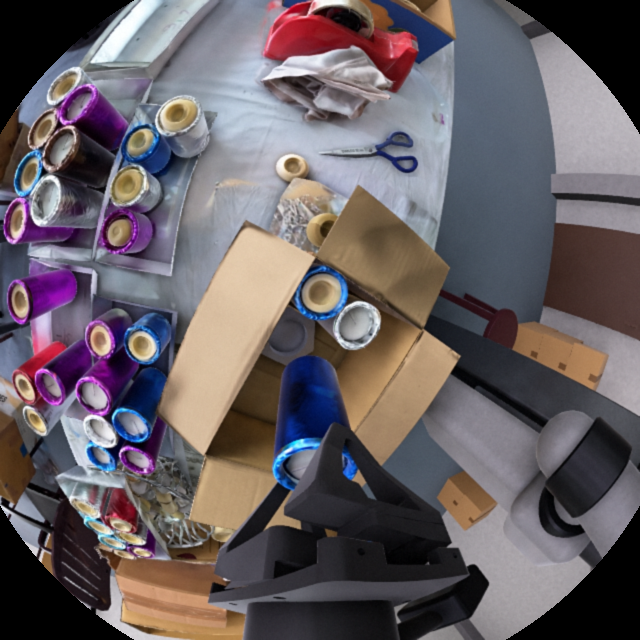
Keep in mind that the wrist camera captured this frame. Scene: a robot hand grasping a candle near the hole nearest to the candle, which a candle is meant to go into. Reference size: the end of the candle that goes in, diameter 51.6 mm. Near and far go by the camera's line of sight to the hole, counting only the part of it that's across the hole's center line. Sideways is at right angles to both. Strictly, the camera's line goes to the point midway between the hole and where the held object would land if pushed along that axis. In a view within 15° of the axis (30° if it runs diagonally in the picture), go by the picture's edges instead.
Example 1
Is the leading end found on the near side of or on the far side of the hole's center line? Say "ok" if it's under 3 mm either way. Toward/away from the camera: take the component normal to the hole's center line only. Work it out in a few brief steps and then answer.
Leading end at [309, 379], hole at [288, 337]
Gap along the axis ≈ 107.0 mm
Pushed straight in, it lands at [288, 339]
Its miss has a component of 1.4 px to the far side
Scale that way ≈ 0.71 px/mm
Offset = 1.4 / 0.71 = 2.0 mm
Answer: ok
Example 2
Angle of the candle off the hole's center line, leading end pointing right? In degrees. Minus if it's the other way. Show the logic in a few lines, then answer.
Leading end at [309, 379]
50 mm back along its center line: [311, 412]
If it were straight, that would be at [326, 409]
The difference has a component of 14.3 px left
At about 1.3 px/mm, that's 14.3 / 1.3 = 11.0 mm
Its tail end leans asin(11.0 / 50) = 13° that way, so its leading end points right
Answer: 13
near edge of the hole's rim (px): [278, 320]
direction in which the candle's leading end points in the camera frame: [-0.07, -0.32, 0.95]
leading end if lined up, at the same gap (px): [309, 377]
